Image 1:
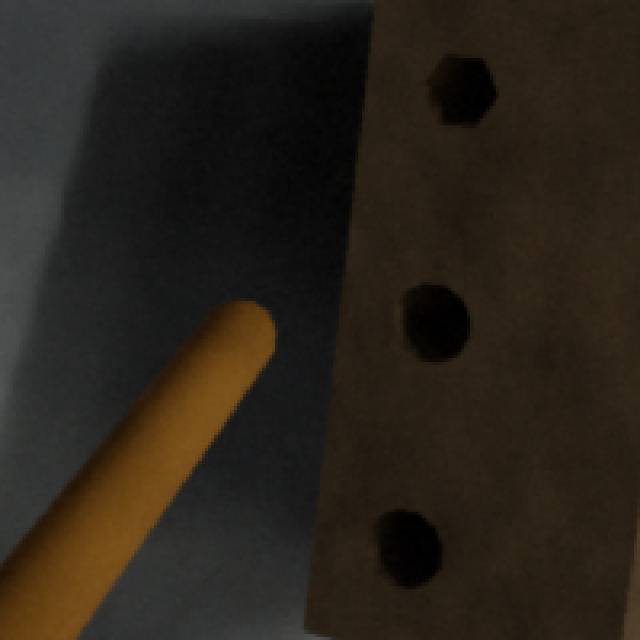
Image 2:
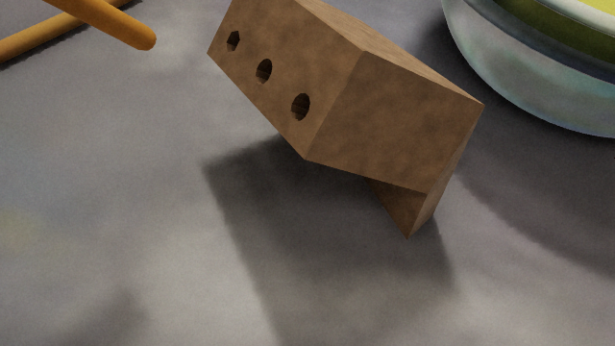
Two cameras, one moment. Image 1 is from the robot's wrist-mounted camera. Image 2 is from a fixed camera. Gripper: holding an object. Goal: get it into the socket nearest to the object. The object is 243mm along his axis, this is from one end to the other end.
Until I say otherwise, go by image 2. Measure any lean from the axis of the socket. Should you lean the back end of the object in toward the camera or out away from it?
away
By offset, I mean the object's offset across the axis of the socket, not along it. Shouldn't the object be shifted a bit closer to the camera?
Yes
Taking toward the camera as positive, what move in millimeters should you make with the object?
3.5 mm
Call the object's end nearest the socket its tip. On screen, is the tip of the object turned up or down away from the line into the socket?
down
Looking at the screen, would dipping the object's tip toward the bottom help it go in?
No
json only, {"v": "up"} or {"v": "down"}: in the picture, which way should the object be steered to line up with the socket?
{"v": "up"}
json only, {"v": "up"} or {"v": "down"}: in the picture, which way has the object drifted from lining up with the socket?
{"v": "down"}
